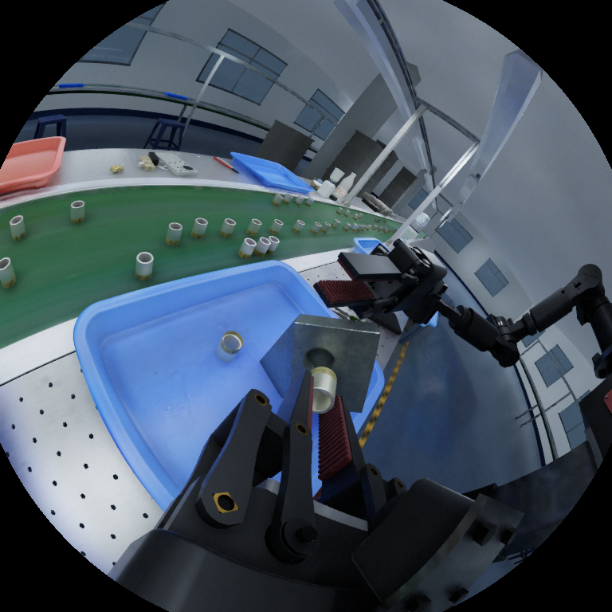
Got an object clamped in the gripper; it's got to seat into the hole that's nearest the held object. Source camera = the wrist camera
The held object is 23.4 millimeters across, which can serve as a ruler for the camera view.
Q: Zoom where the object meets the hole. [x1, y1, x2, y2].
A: [280, 300, 380, 400]
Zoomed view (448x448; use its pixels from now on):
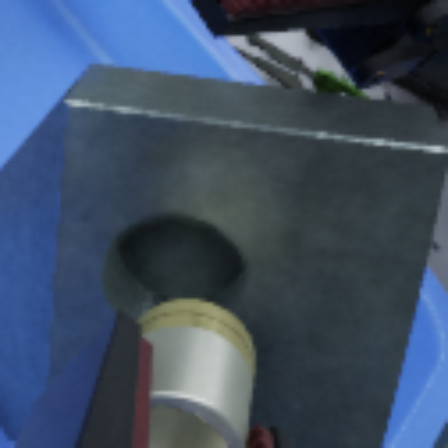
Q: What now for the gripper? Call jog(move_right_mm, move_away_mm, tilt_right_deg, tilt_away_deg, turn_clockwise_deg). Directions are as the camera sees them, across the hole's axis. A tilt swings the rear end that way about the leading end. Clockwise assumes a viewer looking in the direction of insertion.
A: jog(-5.8, -5.7, 0, 0, 0)
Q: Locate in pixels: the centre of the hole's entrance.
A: (173, 280)
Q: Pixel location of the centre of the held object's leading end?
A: (190, 354)
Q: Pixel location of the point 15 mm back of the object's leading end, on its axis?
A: (180, 401)
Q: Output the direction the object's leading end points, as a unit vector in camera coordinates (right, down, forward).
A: [0.17, -0.24, 0.96]
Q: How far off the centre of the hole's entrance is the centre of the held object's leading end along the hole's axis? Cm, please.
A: 1.59 cm
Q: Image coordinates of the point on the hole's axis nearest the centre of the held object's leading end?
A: (163, 321)
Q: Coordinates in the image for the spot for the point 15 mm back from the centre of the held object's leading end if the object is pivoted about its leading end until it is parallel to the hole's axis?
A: (181, 401)
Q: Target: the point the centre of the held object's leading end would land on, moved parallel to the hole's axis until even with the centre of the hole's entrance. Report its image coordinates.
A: (198, 312)
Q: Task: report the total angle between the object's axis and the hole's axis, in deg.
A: 1°
